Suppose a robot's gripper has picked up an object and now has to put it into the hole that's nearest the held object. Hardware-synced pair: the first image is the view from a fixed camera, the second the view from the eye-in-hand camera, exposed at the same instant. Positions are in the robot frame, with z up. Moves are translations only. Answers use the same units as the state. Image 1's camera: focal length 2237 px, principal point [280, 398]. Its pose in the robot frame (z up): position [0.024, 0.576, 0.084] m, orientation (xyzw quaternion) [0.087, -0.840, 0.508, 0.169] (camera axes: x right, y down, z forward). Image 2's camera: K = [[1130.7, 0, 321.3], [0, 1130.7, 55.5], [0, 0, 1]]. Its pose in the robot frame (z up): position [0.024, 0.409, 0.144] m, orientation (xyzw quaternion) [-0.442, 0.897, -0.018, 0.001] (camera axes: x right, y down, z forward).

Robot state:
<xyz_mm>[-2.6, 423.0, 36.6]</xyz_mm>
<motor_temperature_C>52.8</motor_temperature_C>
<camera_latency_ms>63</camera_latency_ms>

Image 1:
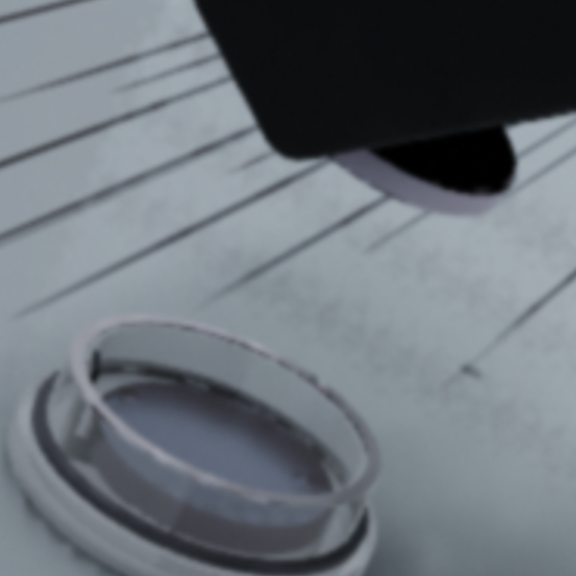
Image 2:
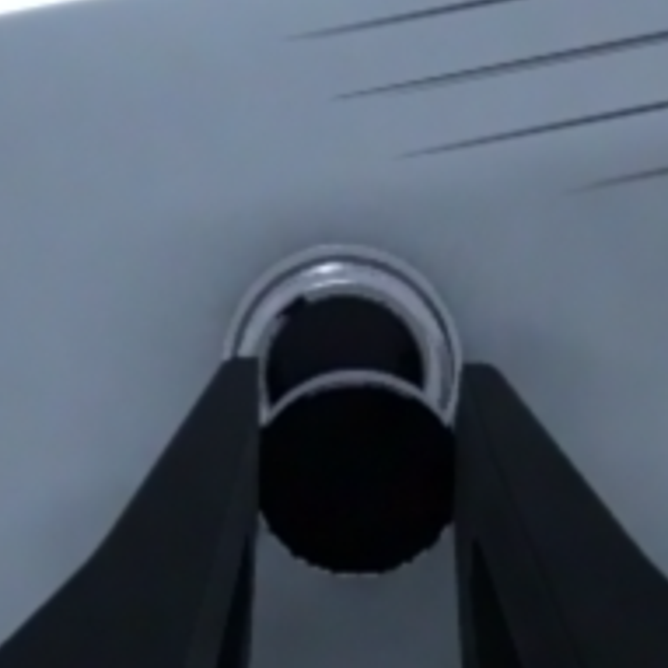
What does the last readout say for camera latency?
63 ms

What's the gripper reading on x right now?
-2.6 mm
